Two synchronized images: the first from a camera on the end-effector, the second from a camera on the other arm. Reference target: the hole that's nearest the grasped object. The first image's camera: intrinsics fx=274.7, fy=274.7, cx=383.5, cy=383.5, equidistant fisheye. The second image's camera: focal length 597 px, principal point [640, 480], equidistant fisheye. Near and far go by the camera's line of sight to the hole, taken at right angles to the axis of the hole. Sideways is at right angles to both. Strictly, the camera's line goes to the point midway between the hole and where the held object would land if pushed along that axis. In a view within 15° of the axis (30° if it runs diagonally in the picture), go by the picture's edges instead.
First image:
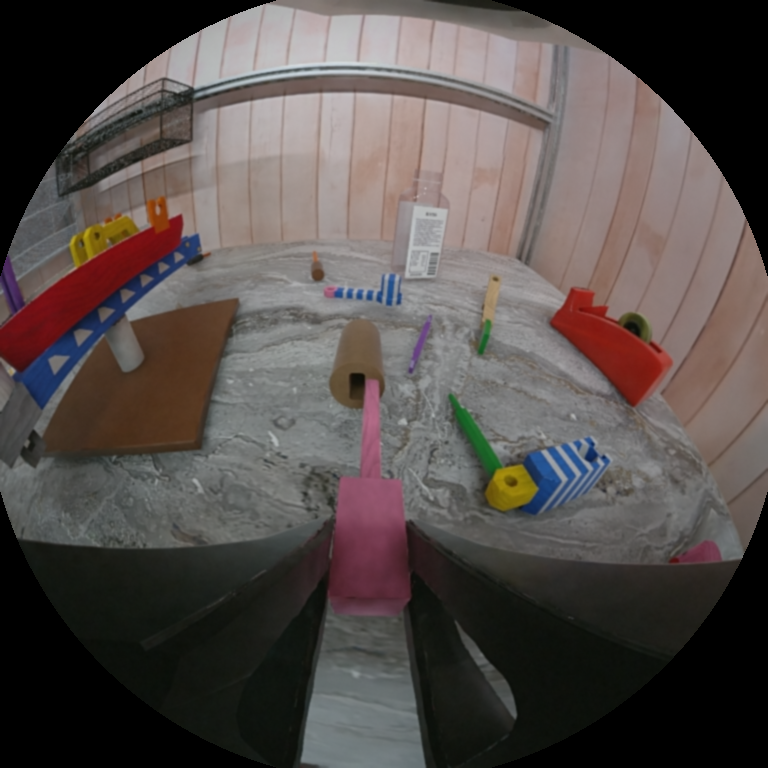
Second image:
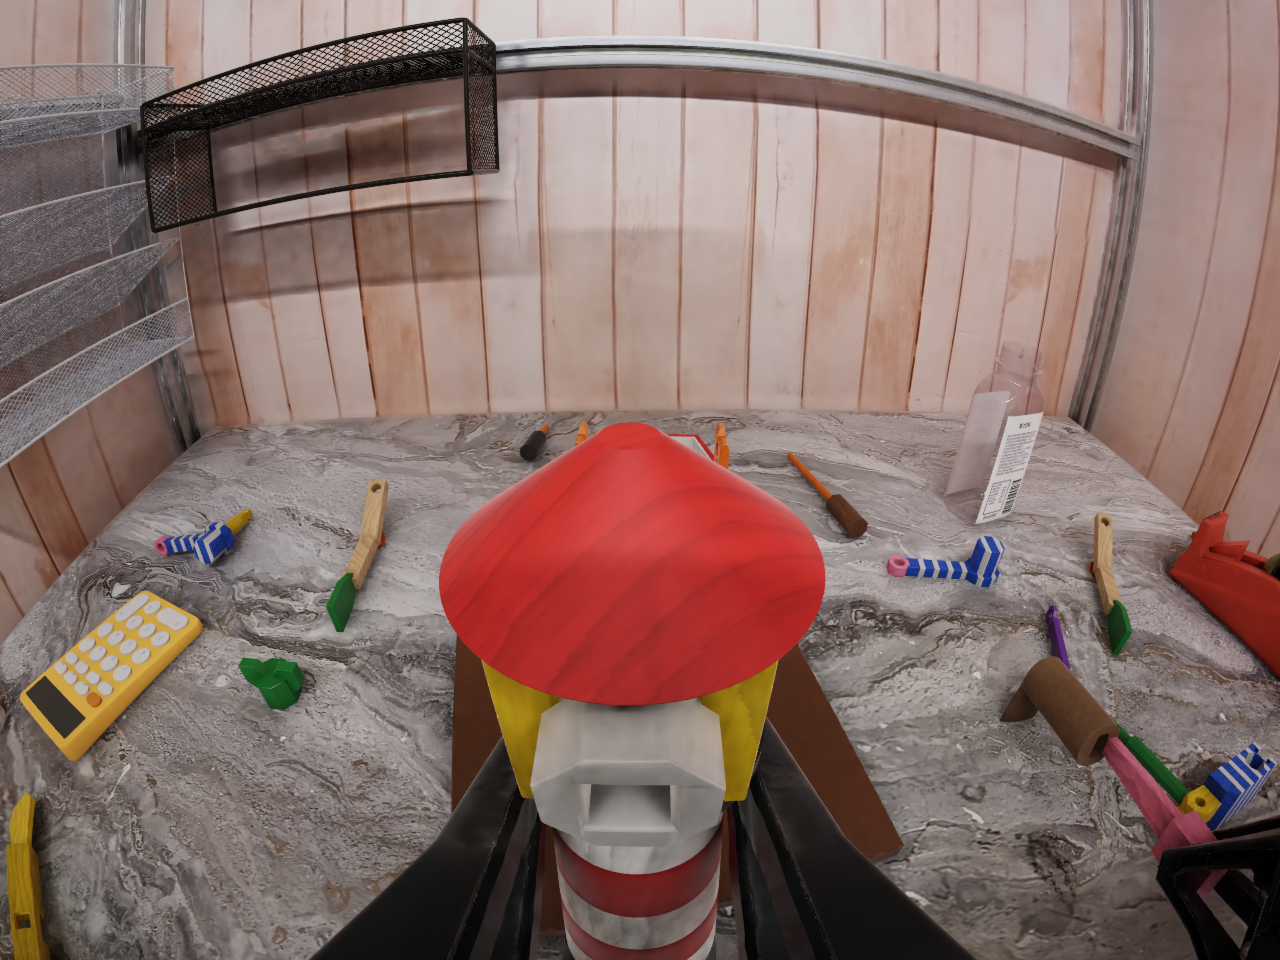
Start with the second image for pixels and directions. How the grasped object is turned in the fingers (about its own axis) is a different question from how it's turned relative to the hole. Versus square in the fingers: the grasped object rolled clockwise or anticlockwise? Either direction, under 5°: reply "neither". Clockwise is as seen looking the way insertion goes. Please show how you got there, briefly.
Across its leading end, its midline runs from [1104, 752] to [1113, 736]
Square in the fingers, that would run from [1104, 752] to [1113, 736]
So it's rolled about 0°
Final answer: neither
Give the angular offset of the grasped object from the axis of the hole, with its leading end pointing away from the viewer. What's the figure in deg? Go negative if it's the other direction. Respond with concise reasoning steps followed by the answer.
If it were straight, the grasped object would be seen about 61° from end-on
It's seen about 59° from end-on
Its back end leans 61 - 59 = 2° toward the viewer, so its leading end points away from the viewer
Final answer: +2
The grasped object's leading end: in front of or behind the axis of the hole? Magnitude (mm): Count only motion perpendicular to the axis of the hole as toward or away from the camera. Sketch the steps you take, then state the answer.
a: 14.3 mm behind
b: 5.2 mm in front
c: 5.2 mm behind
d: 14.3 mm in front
The second image: leading end at [1108, 744], hole at [1098, 746]
The first image: leading end at [371, 388], hole at [356, 386]
Let g be the gap along the axis, d the offset away from the second image's camera, and s the offset downward in the second image
s ≈ -4.2 mm
In the second image it looks 2.9 mm out along the axis: 0.87 g + 0.5 d = 2.9
In the first image it looks 6.7 mm across the axis (right is positive): 0.79 d - 0.61 s = 6.7
Solving: g = 0.3 mm, d = 5.2 mm
Final answer: c
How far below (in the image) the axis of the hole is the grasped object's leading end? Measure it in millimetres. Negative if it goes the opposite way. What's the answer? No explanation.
-4.2
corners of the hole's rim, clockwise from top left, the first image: [348, 372], [365, 373], [364, 399], [349, 399]
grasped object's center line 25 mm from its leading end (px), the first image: [370, 422]
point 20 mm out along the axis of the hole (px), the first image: [355, 413]
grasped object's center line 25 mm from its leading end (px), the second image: [1134, 778]
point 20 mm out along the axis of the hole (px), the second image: [1119, 773]
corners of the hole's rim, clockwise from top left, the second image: [1099, 735], [1110, 733], [1098, 755], [1087, 758]
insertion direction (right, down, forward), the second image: [0.03, -0.31, 0.95]
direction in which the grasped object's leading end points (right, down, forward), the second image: [0.06, -0.30, 0.95]
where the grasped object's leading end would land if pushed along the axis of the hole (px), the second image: [1108, 743]
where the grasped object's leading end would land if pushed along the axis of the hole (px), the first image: [371, 387]
